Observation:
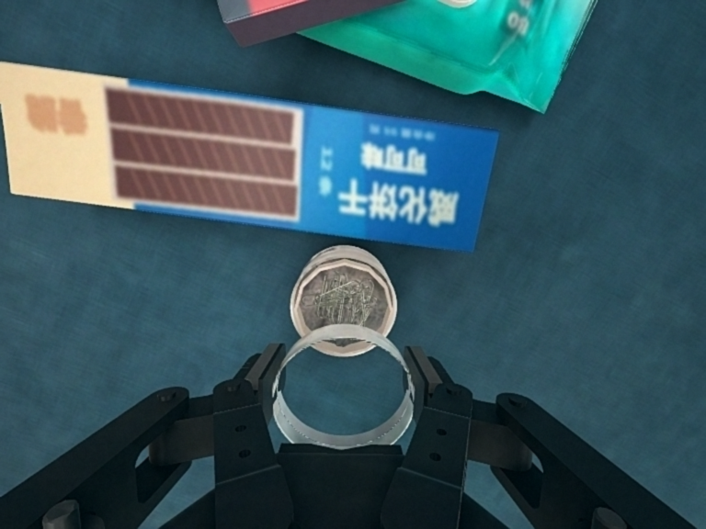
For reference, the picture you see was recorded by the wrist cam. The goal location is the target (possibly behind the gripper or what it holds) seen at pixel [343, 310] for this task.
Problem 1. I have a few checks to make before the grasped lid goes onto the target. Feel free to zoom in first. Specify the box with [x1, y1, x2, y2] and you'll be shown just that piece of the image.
[180, 190, 470, 480]
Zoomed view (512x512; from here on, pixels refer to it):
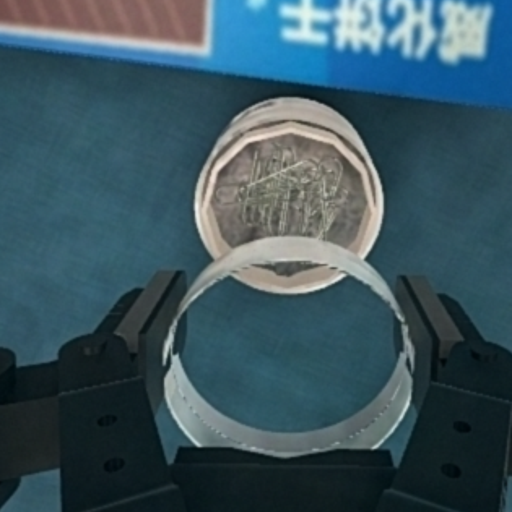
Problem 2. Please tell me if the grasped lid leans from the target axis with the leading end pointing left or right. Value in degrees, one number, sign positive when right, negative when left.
+0.6
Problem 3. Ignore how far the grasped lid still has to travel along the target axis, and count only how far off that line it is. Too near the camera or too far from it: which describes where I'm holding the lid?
Too far from it.
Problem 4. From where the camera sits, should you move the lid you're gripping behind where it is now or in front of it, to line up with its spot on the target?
In front
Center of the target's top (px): (289, 213)
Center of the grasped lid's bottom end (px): (289, 339)
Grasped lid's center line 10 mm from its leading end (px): (289, 365)
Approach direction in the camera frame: [-0.03, -0.22, 0.98]
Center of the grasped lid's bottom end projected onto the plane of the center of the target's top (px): (289, 287)
